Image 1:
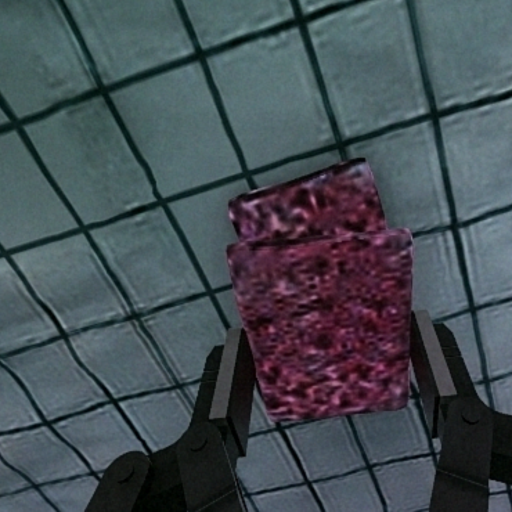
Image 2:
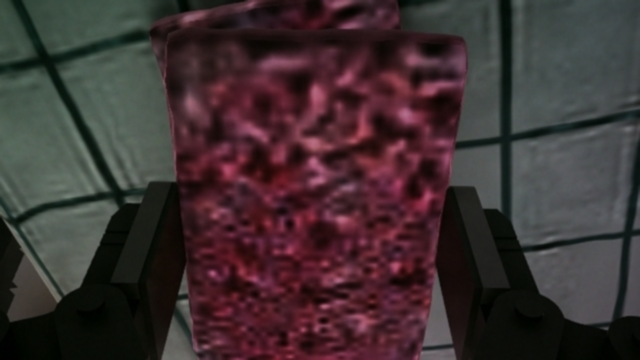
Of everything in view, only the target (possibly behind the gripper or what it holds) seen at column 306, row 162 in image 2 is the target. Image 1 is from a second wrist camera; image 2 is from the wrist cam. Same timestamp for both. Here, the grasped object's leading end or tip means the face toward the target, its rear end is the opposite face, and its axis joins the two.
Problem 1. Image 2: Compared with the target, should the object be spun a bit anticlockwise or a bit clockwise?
anticlockwise
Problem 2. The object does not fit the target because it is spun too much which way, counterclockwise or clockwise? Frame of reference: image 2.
clockwise
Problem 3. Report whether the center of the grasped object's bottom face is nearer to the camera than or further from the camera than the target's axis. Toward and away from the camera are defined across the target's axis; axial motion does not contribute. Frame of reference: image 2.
nearer
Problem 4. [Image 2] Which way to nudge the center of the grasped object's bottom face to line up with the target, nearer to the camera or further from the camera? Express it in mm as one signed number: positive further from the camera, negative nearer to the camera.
6.2
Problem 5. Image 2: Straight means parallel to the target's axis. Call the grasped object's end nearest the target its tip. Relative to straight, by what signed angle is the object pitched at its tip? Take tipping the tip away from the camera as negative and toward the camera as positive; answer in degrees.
-7.6°
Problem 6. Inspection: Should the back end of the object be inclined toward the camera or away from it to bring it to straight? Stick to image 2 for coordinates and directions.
The back end should be inclined 7.6° away from the camera.
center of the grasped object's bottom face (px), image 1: [330, 333]
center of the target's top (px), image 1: [329, 279]
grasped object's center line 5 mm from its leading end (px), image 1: [330, 343]
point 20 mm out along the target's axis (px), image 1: [331, 307]
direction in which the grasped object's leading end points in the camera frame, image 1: [-0.05, -0.52, 0.85]
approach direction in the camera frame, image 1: [-0.02, -0.40, 0.92]
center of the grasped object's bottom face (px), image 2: [311, 215]
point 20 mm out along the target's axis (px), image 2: [306, 212]
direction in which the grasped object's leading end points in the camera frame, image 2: [0.00, -0.55, 0.84]
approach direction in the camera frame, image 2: [-0.01, -0.65, 0.76]
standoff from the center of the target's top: 27.6 mm
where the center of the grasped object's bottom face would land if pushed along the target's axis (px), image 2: [311, 144]
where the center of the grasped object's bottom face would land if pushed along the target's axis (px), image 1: [328, 291]
